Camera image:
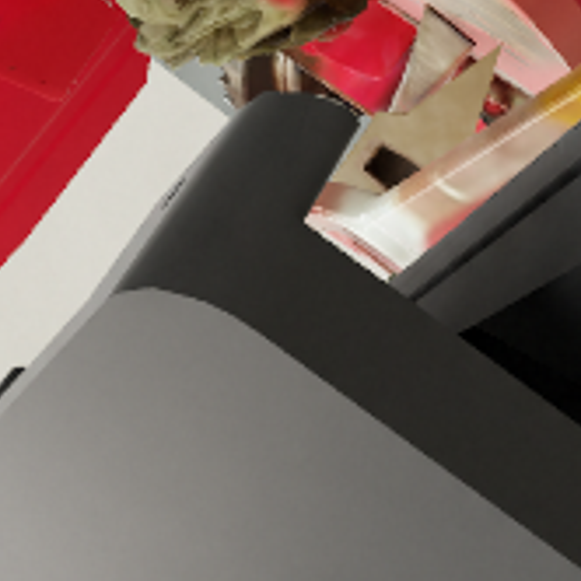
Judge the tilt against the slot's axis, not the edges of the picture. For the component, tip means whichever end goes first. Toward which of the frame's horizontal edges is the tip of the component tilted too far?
Toward the bottom edge
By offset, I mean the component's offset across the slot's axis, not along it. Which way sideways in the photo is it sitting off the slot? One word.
left
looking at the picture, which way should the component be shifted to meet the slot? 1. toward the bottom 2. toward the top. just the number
2
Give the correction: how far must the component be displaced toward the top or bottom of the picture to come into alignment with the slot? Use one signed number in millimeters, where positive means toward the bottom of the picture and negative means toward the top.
-11.0 mm
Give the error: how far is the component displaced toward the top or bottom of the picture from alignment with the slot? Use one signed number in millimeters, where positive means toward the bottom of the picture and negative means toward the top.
+11.0 mm
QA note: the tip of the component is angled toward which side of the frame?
Left
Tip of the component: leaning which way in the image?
Left
